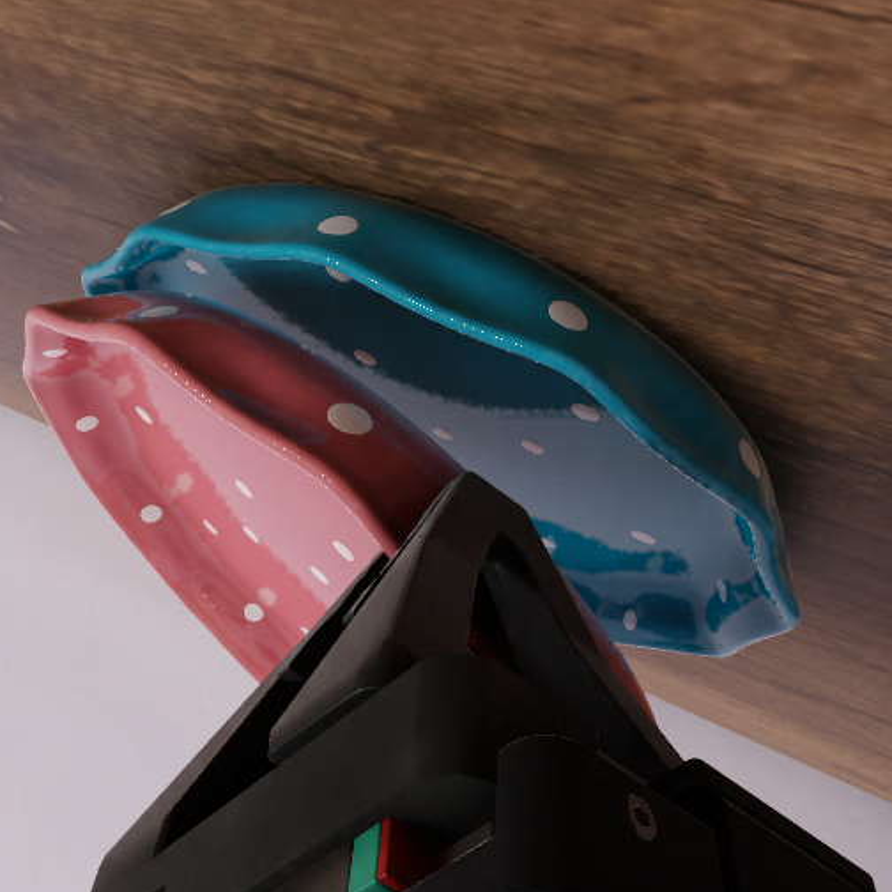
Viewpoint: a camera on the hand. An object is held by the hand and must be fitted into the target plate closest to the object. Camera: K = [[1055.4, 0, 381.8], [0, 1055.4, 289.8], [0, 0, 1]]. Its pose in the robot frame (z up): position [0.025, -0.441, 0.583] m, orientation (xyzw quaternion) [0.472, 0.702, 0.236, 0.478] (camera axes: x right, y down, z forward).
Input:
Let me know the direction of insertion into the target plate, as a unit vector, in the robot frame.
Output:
[0.00, 0.00, -1.00]

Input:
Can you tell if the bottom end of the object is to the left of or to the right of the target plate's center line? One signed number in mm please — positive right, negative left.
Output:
-1

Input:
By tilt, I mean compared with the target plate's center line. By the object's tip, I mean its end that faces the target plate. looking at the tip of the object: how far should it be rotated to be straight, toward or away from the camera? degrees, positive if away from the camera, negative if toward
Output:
-5°

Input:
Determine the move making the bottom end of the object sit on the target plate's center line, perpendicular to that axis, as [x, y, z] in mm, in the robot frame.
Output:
[1.3, 0.7, 0.0]

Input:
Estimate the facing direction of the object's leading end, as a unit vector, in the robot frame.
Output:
[0.08, 0.24, -0.97]

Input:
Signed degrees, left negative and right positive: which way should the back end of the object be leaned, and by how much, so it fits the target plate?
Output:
+14°

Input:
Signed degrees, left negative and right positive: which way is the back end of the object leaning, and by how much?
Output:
-14°

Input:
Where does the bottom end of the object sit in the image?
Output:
(362, 557)

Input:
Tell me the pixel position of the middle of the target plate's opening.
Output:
(409, 471)

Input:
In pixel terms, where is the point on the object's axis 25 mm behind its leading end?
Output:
(295, 632)

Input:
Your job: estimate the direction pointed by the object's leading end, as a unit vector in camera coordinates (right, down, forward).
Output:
[0.64, -0.61, 0.47]

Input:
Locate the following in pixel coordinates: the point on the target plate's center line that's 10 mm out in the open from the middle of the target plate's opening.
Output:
(392, 504)

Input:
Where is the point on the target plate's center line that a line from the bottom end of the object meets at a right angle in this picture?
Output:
(364, 559)

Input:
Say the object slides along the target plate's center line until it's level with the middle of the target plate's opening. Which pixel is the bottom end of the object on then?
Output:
(407, 468)
